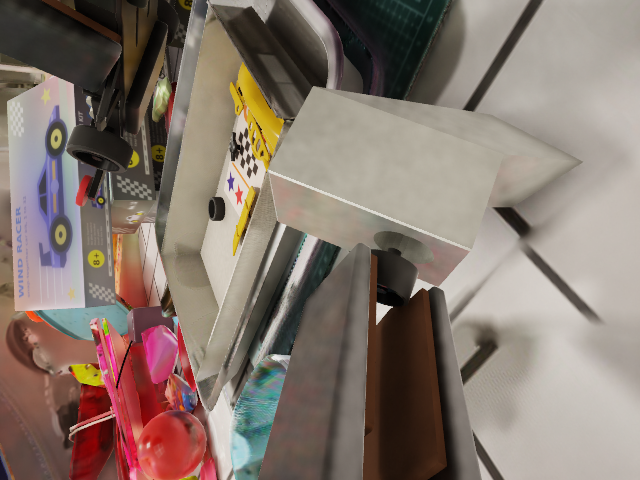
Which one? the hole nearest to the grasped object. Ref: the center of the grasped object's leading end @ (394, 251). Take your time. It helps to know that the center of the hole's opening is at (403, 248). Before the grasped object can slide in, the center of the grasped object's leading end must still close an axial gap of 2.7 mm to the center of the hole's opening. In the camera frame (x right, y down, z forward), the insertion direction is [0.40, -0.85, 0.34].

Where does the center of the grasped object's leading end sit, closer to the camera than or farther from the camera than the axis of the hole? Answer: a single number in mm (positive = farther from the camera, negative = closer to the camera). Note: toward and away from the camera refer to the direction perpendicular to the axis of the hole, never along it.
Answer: -2.0

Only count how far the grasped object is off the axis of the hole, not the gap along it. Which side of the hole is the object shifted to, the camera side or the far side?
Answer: The camera side, 2.0 mm.
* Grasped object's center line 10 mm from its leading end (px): (382, 283)
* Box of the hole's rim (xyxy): [373, 231, 433, 263]
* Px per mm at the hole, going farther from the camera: 1.4
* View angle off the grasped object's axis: 67°
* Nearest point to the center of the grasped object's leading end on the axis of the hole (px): (399, 256)
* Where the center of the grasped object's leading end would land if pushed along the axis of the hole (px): (398, 243)
